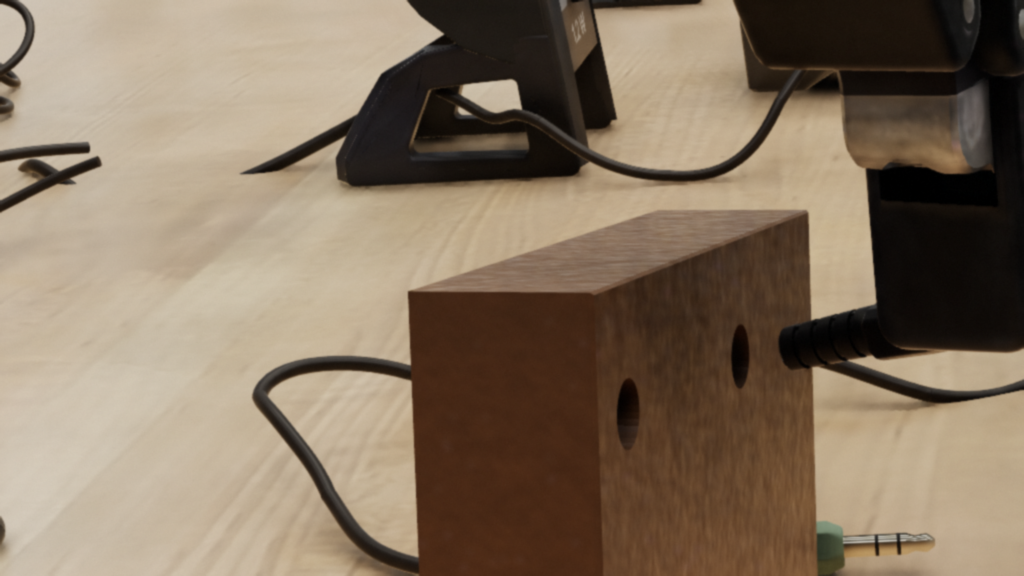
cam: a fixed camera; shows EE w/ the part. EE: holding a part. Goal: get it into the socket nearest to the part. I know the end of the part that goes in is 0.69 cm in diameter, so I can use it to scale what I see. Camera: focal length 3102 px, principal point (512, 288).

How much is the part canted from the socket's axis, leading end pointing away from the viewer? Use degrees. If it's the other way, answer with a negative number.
14
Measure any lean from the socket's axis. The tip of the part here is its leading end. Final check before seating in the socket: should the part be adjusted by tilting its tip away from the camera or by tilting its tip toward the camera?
It should be adjusted by tilting its tip 14° toward the camera.
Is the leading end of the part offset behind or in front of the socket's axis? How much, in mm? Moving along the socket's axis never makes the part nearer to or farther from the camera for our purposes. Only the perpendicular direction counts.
In front, 2.4 mm
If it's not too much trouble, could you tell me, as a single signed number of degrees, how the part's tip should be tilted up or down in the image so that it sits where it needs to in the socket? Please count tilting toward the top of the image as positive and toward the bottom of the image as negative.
+12°
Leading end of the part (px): (788, 349)
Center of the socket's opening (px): (740, 356)
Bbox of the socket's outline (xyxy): [731, 324, 749, 388]
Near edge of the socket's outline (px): (731, 356)
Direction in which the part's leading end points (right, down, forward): [-0.81, 0.21, 0.55]
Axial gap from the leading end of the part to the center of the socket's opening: 7.6 mm
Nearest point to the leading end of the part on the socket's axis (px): (792, 357)
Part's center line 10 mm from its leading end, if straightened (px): (857, 350)
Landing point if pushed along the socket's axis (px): (735, 348)
